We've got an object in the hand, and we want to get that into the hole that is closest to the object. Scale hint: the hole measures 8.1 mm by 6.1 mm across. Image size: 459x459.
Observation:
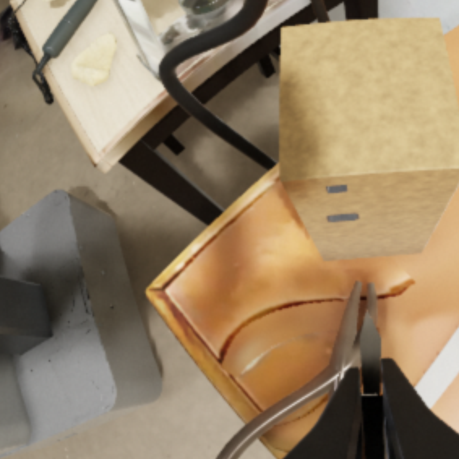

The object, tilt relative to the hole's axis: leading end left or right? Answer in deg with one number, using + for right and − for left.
1

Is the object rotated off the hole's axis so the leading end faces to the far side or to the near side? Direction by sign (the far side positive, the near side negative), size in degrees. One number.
-2

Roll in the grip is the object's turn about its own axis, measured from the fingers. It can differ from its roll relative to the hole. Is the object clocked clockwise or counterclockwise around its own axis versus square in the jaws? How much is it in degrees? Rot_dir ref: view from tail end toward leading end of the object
Unclear from this view: probably between 3° clockwise and 28° counterclockwise. I'd look again from closer, or from another side.

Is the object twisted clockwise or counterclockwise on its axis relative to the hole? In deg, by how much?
Hard to tell from this view: somewhere between 20° clockwise and 11° counterclockwise. A closer look or another angle would help.

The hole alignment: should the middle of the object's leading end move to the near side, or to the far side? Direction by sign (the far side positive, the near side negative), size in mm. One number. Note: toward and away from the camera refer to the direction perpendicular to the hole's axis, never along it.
0

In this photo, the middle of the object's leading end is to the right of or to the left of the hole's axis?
Right

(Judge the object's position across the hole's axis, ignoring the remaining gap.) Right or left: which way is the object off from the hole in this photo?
It's off to the right.

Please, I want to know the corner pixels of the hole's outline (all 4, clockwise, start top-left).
(328, 215), (356, 213), (357, 219), (330, 221)

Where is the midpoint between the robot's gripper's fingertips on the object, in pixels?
(371, 380)

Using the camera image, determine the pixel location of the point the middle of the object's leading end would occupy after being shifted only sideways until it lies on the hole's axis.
(349, 310)

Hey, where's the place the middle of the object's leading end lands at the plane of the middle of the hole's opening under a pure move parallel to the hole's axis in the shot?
(359, 216)
